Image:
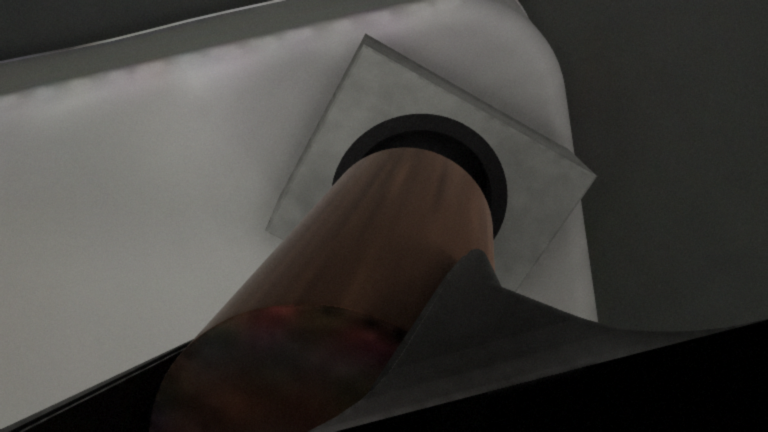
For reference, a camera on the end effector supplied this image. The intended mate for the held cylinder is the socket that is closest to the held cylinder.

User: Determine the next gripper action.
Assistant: Swing the held cylinder's tail end 8.1° to the right and 5.7° further from the camera, pivoting on its leading end. Move the held cylinder 4.8 mm to the right and 6.3 mm further from the camera. Then push it straight in.
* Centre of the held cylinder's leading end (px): (406, 230)
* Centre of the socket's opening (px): (419, 201)
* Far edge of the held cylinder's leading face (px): (417, 308)
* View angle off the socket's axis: 20.1°
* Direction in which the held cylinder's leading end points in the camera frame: [0.14, -0.28, 0.95]
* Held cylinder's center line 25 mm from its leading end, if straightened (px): (411, 273)
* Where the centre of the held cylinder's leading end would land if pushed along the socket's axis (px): (401, 184)
